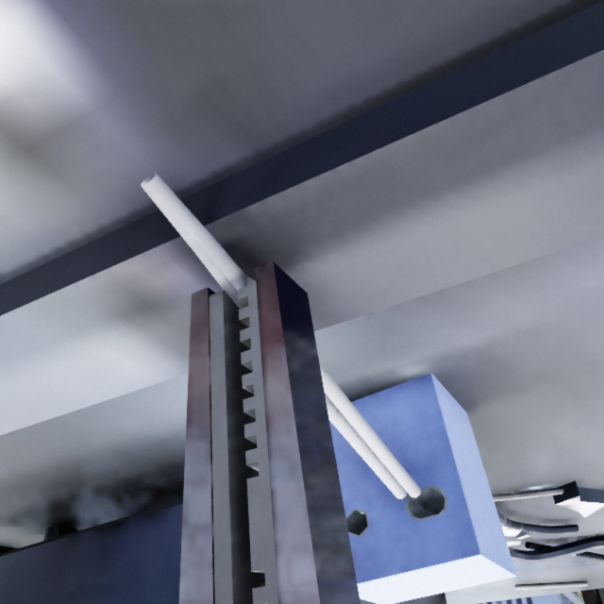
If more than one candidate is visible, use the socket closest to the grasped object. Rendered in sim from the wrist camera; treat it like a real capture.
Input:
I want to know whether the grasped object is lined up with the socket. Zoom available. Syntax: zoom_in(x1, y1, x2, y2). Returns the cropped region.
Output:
zoom_in(330, 400, 480, 550)
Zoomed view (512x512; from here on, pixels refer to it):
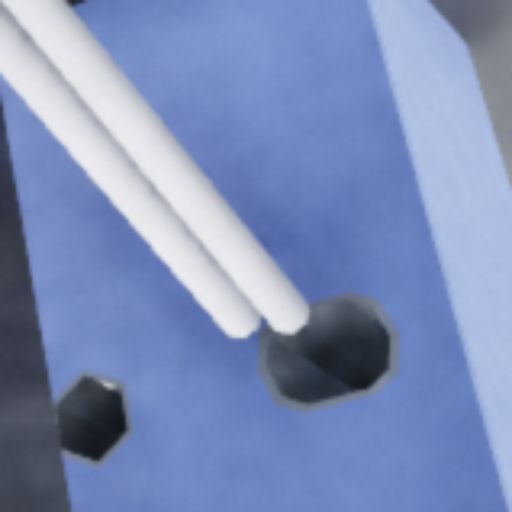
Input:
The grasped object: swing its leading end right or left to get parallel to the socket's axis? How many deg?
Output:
1 degree left
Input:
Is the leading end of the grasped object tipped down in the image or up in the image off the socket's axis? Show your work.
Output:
Leading end at (268, 320)
30 mm back along its center line: (79, 92)
If it were straight, that would be at (84, 199)
The difference has a component of 112.2 px up in the image
At about 15.39 px/mm, that's 112.2 / 15.39 = 7.3 mm
Its back end leans asin(7.3 / 30) = 14° that way, so its leading end points down in the image
Answer: down
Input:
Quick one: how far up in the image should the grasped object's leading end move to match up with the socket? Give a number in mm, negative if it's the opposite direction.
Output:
-0.7
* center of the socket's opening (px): (327, 351)
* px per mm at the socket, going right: 12.9
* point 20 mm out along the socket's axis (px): (220, 281)
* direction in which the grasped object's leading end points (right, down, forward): [0.50, 0.67, 0.55]
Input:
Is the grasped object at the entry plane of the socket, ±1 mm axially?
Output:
no
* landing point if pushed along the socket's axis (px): (307, 345)
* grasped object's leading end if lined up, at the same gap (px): (289, 326)
